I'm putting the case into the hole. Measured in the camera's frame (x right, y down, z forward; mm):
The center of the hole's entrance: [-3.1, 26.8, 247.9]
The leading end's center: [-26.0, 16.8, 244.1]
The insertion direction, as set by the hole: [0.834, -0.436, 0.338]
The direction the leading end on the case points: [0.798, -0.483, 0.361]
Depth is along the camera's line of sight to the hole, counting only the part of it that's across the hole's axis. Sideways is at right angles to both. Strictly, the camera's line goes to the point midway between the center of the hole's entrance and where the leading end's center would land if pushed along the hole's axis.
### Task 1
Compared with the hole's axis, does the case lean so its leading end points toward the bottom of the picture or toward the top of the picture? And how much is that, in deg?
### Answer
up, 3 deg
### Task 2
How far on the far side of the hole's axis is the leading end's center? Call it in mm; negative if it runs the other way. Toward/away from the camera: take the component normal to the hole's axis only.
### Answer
0.6
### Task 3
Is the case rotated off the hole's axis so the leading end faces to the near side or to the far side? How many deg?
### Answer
far side, 1 deg
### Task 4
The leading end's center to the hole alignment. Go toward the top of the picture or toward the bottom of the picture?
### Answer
down
